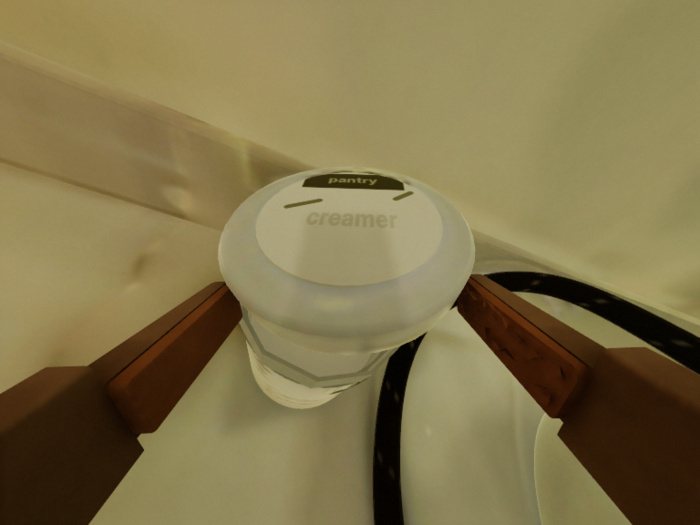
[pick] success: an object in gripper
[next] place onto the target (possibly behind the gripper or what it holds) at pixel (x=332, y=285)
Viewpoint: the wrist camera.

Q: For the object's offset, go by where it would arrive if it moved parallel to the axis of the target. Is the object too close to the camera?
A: No.

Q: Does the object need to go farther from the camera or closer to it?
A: Closer to the camera, by 5.8 mm.

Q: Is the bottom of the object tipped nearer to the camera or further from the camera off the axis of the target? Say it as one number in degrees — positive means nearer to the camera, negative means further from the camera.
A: -7
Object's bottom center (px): (348, 247)
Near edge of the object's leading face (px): (302, 351)
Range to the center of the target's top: 9.9 cm
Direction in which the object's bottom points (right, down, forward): [0.01, 0.67, 0.75]
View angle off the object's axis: 46 degrees
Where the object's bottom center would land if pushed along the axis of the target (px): (334, 276)
